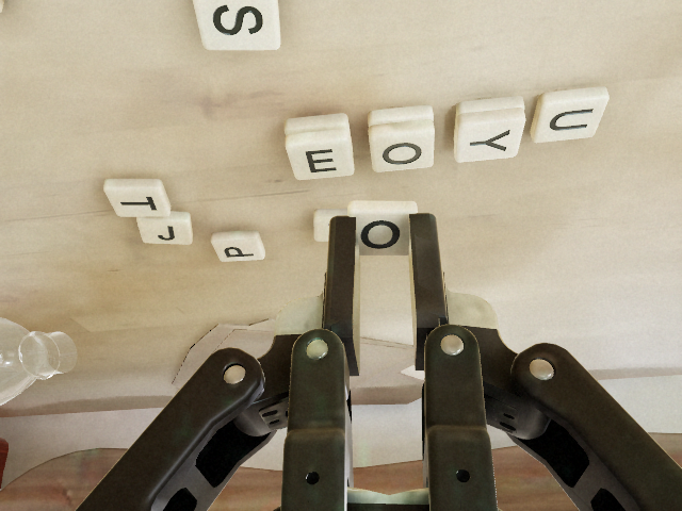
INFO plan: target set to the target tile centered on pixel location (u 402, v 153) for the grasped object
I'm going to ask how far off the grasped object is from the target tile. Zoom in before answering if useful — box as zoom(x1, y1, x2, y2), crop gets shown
zoom(240, 100, 450, 310)
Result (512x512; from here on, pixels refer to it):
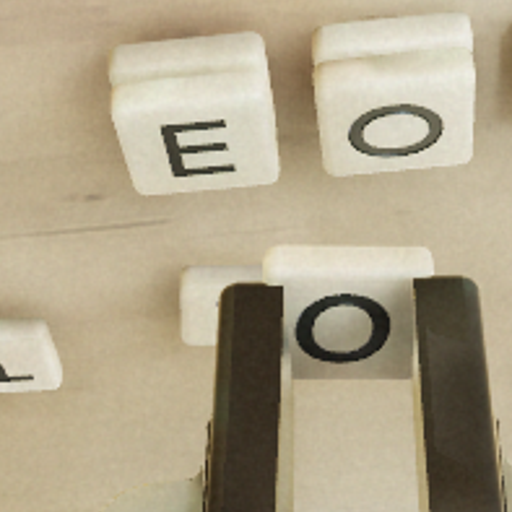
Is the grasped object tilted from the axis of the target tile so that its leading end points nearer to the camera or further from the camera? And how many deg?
13.6 deg further
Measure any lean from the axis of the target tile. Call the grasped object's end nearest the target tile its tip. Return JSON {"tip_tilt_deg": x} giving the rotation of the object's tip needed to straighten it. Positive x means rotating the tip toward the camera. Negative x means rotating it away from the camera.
{"tip_tilt_deg": 13.6}
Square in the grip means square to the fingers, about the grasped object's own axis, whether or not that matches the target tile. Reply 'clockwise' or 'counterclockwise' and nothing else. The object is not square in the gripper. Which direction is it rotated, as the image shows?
clockwise
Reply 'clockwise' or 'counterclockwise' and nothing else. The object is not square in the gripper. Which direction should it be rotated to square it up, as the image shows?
counterclockwise
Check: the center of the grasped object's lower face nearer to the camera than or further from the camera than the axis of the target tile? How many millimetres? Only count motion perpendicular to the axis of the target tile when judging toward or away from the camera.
0.5 mm further
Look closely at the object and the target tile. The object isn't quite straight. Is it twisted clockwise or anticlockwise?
clockwise
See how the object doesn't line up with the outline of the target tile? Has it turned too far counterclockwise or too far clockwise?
clockwise
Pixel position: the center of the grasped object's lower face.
(342, 302)
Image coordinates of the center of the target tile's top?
(397, 130)
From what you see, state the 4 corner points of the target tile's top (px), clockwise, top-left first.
(313, 90), (476, 73), (473, 166), (325, 181)
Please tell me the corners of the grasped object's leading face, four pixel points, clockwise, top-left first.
(263, 243), (433, 244), (415, 356), (259, 355)
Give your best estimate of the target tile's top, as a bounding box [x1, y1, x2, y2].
[313, 73, 476, 181]
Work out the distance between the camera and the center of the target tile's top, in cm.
18.4 cm
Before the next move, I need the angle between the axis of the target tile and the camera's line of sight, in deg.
54.2
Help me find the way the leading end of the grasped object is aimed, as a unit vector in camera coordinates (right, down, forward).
[-0.01, -0.76, 0.64]
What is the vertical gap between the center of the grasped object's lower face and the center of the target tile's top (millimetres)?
23.2
